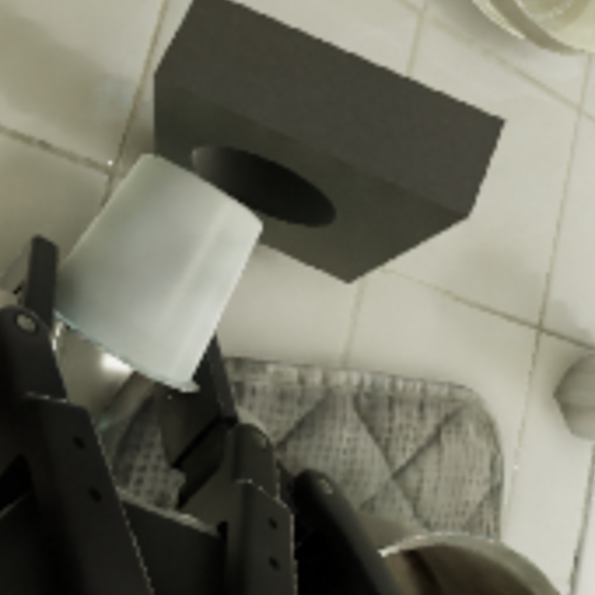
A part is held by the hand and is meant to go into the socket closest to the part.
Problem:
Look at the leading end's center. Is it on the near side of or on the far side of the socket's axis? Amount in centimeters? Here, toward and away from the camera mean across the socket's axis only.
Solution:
Can't tell exactly from this view: somewhere between 0.50 cm to the near side and 0.70 cm to the far side. A closer look or another angle would help.
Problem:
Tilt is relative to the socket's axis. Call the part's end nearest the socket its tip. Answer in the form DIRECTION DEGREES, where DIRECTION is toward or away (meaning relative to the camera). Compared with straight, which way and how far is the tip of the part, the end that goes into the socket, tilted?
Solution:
toward 11
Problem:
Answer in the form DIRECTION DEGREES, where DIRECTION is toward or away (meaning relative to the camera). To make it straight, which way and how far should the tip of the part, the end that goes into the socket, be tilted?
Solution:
away 11
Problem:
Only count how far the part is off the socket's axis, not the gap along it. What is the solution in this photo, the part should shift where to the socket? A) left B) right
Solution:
B
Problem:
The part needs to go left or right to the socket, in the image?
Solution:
Right
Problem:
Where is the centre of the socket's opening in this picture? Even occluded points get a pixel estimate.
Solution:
(262, 188)
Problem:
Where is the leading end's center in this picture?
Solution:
(203, 189)
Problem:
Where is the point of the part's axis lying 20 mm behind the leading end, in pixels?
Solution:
(164, 255)
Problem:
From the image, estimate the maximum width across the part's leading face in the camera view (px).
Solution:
140
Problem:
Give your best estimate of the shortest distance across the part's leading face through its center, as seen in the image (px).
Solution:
15
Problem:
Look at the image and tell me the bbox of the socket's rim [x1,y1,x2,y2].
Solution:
[191, 145, 335, 226]
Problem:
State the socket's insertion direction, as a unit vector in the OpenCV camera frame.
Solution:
[0.42, -0.88, 0.22]
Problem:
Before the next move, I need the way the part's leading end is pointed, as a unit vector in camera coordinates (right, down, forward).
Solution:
[0.51, -0.86, 0.04]
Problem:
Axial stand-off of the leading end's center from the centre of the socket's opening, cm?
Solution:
0.72 cm
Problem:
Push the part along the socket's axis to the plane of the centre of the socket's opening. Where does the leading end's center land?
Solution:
(215, 165)
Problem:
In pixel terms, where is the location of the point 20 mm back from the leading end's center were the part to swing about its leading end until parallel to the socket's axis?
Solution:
(170, 257)
